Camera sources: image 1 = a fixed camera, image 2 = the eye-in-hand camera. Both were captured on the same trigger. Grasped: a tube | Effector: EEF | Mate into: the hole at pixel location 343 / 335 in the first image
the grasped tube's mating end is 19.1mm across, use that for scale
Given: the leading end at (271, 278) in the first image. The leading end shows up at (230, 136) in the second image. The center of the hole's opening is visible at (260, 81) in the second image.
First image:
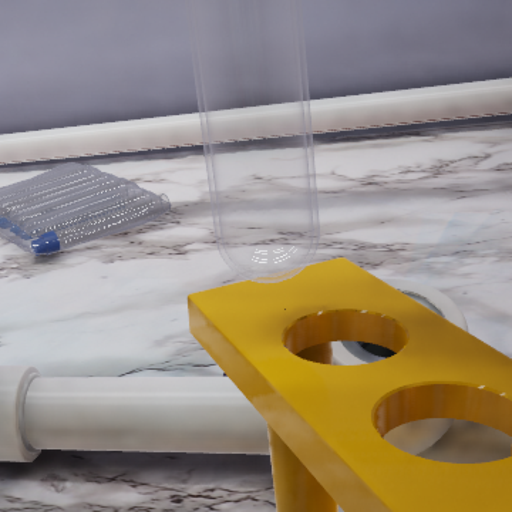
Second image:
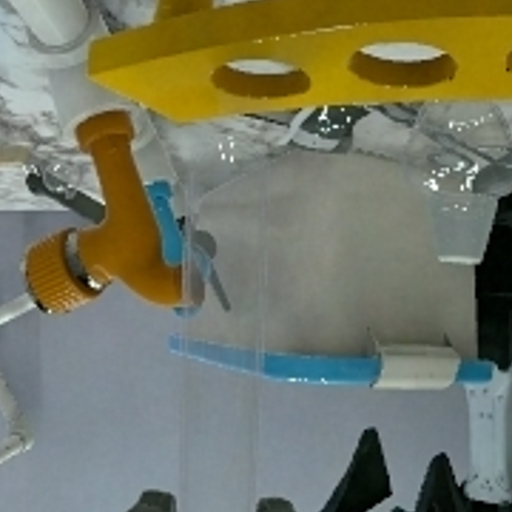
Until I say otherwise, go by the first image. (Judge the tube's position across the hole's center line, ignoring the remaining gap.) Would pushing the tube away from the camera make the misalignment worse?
Yes
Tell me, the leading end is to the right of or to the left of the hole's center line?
Left
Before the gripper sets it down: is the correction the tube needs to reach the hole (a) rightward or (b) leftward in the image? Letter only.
a
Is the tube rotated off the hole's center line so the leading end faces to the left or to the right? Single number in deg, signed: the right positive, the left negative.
1
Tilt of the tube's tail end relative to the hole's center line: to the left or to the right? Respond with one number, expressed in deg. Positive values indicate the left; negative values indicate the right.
1
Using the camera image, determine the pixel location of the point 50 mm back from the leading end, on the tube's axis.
(244, 20)
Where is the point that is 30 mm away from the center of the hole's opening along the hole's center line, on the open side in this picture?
(335, 184)
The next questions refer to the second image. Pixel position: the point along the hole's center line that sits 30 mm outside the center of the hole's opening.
(253, 210)
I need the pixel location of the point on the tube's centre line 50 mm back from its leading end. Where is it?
(222, 343)
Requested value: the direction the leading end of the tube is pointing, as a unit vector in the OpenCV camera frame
[0.04, -0.99, -0.11]
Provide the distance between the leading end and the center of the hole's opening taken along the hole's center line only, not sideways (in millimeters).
10 mm
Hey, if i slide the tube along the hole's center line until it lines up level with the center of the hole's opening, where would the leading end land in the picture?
(232, 99)
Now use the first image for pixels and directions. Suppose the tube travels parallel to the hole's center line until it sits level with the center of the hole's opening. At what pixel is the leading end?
(275, 321)
